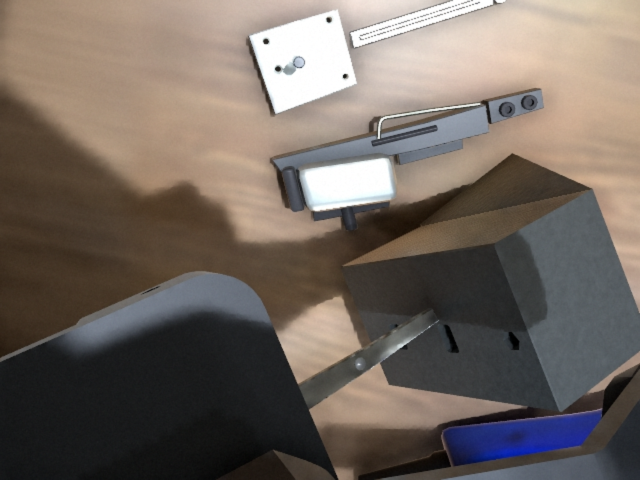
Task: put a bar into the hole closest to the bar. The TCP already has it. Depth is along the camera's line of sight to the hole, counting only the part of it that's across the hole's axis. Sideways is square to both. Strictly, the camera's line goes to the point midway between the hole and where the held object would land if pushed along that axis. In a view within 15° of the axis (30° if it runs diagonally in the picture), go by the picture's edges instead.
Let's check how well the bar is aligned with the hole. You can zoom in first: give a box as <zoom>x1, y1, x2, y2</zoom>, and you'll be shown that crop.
<zoom>350, 250, 490, 390</zoom>
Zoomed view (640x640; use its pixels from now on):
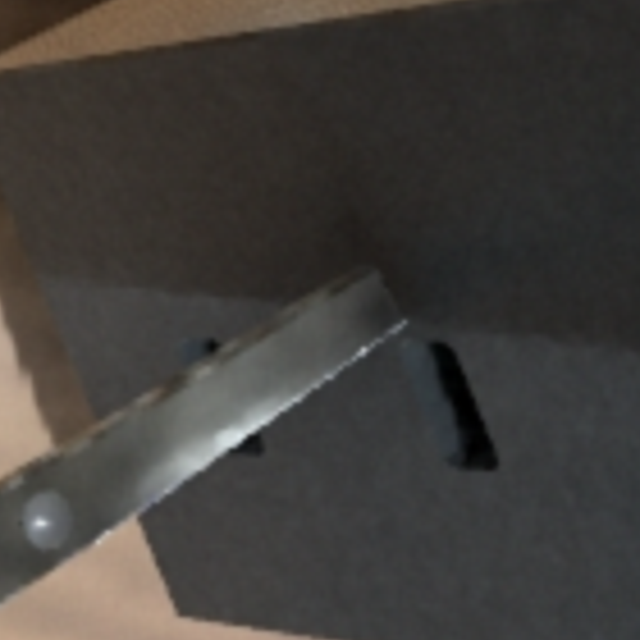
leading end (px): [386, 291]
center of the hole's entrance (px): [448, 405]
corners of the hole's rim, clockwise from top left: [394, 340], [450, 340], [503, 471], [446, 467]
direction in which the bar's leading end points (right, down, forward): [0.79, -0.39, 0.47]
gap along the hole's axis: 1.0 mm
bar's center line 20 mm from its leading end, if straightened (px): [170, 419]
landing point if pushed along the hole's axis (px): [397, 285]
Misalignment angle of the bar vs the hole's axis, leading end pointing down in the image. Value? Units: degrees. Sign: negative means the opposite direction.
-1
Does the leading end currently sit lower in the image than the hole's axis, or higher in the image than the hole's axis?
higher
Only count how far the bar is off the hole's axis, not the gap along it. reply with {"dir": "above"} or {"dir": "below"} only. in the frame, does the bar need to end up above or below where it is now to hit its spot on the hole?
{"dir": "below"}
